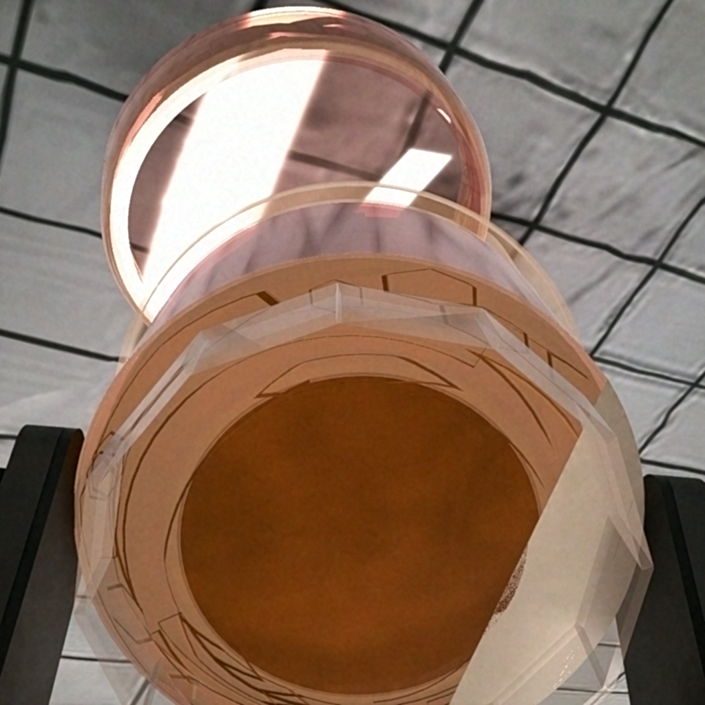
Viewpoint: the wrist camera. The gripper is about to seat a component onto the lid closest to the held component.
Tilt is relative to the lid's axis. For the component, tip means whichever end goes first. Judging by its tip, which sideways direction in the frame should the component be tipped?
Left
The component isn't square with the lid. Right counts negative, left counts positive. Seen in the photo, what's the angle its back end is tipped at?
4.6°
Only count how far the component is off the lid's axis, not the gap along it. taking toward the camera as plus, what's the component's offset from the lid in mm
-22 mm
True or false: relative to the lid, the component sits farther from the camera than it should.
True
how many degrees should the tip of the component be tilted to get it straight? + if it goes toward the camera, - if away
+23.4°
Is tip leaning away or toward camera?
away
